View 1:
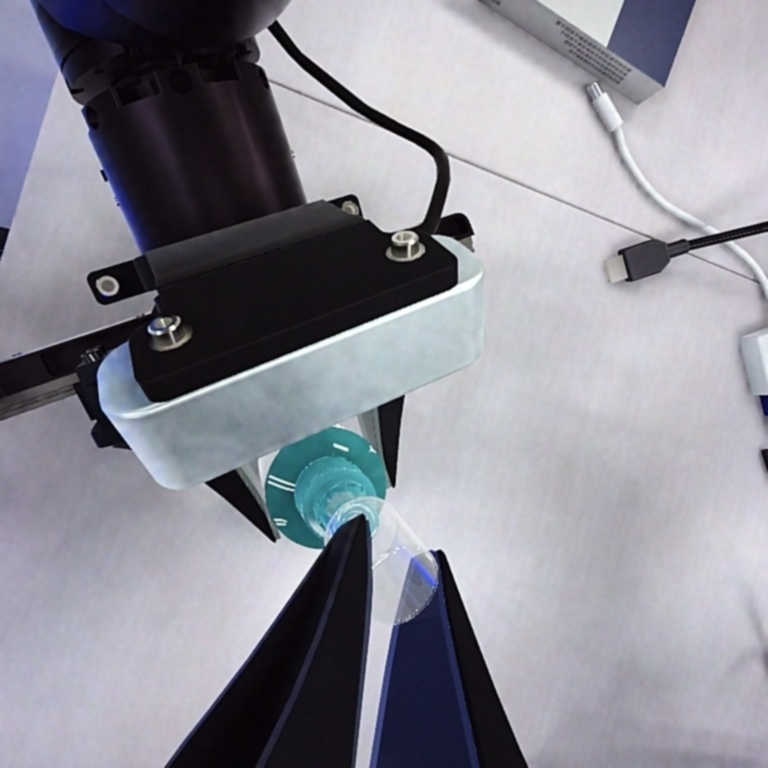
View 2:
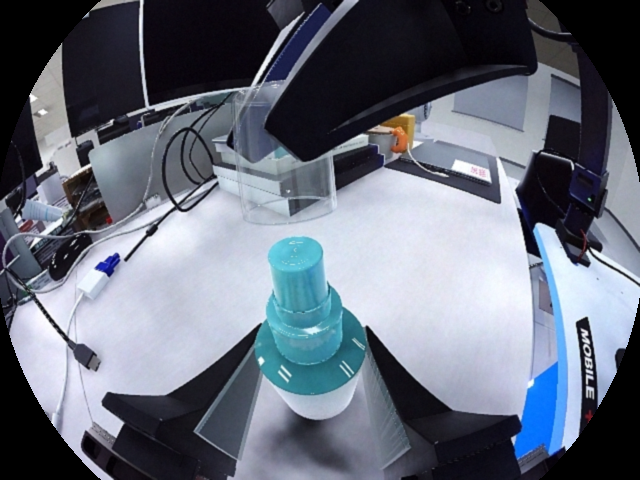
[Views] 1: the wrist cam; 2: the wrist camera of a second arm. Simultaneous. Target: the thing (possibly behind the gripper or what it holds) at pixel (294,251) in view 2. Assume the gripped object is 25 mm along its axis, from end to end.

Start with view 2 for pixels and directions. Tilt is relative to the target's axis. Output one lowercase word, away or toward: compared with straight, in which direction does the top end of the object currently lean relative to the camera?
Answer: away
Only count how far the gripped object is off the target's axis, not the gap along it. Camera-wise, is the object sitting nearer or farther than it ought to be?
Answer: nearer
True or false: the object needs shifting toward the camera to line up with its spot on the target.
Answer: False
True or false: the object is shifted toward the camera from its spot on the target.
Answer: True
